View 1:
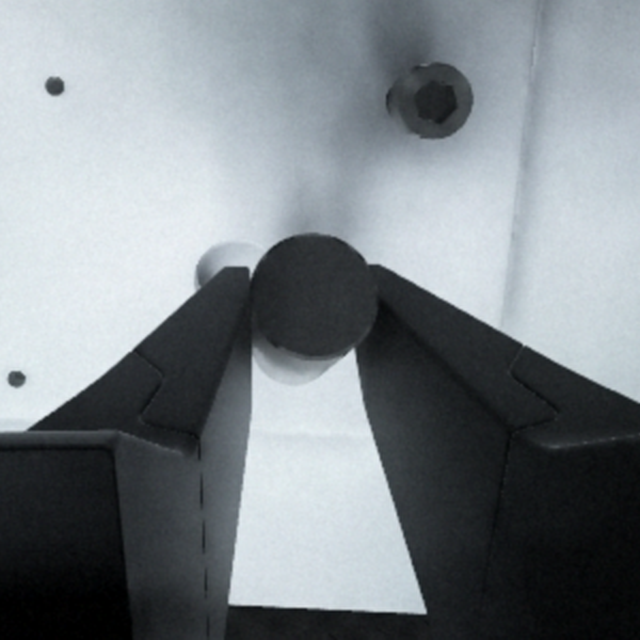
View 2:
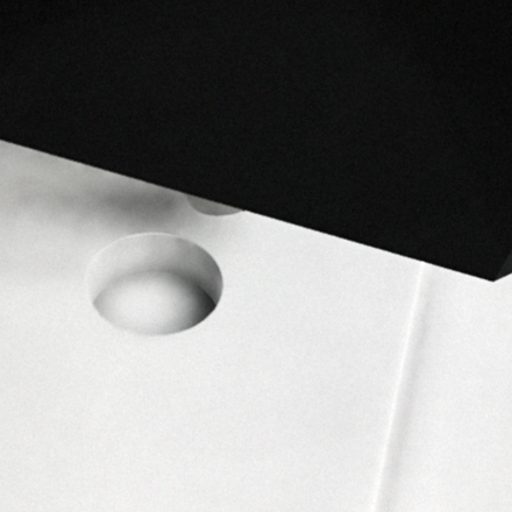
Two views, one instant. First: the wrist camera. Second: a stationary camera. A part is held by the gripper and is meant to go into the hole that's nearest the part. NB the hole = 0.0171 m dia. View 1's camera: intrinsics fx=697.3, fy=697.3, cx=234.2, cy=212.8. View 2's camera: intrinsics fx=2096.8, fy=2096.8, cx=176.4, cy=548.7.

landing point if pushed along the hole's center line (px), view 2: [240, 230]
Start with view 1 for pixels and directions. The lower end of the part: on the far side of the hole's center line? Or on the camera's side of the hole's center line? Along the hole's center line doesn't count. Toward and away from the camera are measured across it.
far side
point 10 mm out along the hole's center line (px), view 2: [154, 227]
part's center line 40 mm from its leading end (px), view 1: [308, 307]
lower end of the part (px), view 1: [292, 342]
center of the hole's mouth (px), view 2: [154, 282]
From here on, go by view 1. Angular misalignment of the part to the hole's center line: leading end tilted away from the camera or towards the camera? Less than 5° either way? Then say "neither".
away
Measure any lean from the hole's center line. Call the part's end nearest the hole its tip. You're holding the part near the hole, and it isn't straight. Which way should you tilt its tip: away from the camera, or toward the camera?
toward
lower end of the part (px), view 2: [243, 170]
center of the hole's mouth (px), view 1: [236, 280]
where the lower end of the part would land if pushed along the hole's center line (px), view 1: [288, 324]
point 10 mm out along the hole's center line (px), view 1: [236, 293]
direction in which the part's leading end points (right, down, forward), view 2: [0.43, 0.56, 0.71]
